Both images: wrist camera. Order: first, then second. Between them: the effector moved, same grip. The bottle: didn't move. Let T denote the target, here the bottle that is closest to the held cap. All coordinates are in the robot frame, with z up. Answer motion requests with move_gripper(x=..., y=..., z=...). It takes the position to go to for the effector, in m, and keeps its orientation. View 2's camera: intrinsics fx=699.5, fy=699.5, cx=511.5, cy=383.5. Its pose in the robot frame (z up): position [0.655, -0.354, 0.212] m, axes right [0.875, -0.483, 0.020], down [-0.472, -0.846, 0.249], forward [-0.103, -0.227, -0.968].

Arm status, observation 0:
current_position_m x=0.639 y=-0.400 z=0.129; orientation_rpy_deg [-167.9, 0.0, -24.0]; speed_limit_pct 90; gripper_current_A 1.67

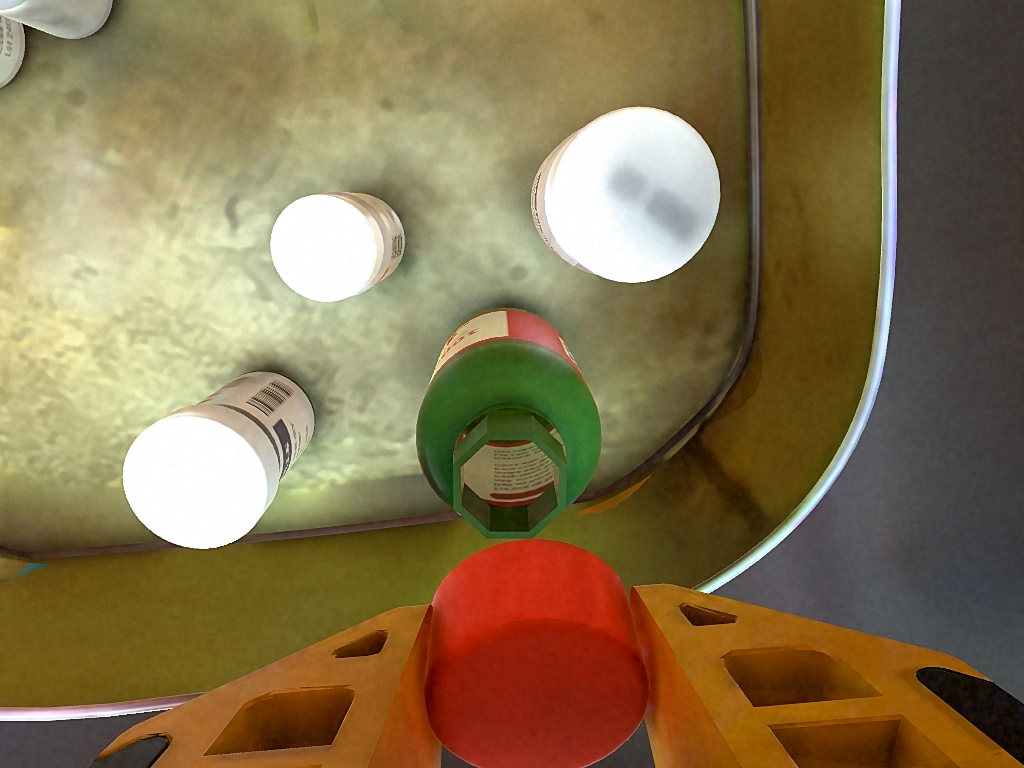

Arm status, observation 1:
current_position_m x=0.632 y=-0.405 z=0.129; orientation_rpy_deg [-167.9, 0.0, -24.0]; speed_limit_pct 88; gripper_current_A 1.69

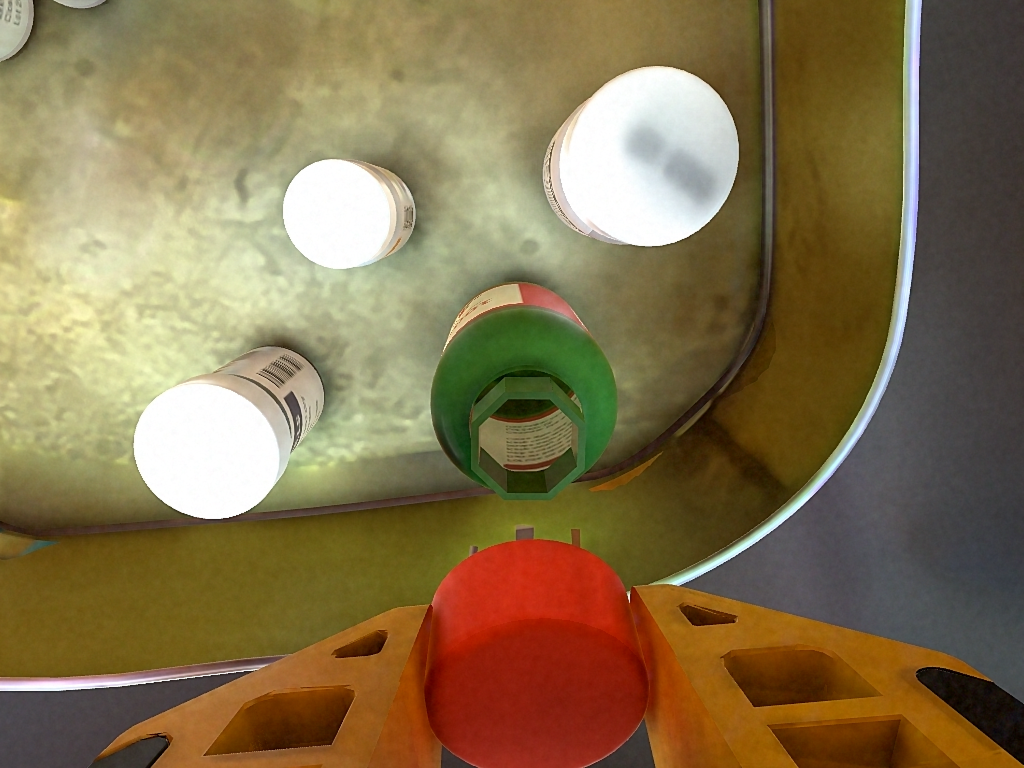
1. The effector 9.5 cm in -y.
move_gripper(x=0.632, y=-0.500, z=0.129)
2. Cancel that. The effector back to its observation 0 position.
move_gripper(x=0.639, y=-0.400, z=0.129)
